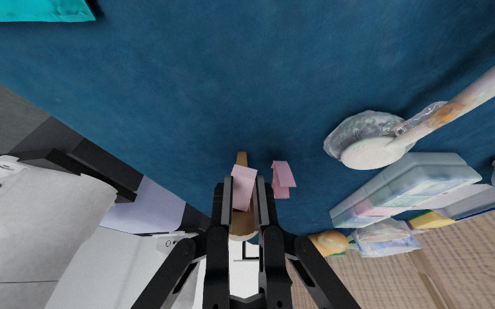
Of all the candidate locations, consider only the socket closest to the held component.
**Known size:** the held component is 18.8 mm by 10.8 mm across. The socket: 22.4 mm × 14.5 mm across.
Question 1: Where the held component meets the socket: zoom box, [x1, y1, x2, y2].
[190, 150, 290, 250]
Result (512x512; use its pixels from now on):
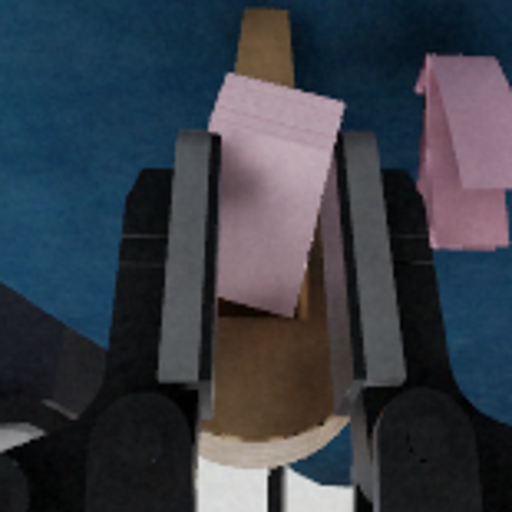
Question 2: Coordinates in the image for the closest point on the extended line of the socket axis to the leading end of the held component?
(258,284)
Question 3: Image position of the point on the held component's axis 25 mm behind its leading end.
(263,241)
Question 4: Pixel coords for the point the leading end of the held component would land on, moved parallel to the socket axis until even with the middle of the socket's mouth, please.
(258,284)
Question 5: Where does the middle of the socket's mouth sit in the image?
(258,285)
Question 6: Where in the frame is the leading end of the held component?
(258,283)
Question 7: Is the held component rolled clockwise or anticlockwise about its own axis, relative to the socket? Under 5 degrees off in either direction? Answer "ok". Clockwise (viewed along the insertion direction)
clockwise
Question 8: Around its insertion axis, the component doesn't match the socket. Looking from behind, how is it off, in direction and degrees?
Clockwise by 14.3°
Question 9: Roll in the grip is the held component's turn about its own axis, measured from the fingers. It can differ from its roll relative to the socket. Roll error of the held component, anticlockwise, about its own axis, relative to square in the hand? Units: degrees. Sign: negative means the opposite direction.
-16.3
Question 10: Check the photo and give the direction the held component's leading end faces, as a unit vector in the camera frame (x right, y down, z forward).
[-0.07, 0.59, 0.80]
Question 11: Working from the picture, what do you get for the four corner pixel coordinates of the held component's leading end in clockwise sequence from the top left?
(226,249), (304,271), (293,318), (211,295)
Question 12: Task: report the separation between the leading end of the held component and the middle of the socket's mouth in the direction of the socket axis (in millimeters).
0.5
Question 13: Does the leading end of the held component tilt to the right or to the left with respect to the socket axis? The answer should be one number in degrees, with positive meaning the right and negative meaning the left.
-0.5
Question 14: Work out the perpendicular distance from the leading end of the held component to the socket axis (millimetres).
0.3
